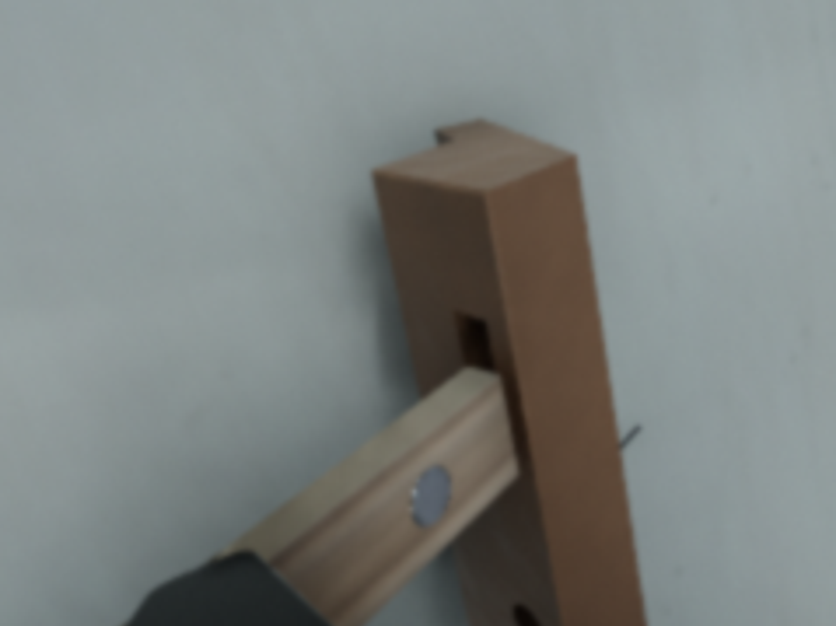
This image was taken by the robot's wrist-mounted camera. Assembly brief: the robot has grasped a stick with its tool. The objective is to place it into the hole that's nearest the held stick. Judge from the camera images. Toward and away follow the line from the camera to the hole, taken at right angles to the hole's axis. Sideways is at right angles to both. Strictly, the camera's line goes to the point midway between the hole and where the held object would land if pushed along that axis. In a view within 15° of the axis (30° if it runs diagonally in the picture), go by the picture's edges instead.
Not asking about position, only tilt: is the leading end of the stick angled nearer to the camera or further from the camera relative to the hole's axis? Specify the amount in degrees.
further, 9 deg
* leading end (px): (493,419)
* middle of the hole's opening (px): (479,369)
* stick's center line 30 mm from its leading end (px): (349,544)
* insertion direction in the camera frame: [0.74, -0.28, 0.61]
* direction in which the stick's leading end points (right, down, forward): [0.61, -0.28, 0.74]
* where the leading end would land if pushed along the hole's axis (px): (501,415)
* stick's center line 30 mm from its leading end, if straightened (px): (325,528)
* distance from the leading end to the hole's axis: 7.8 mm
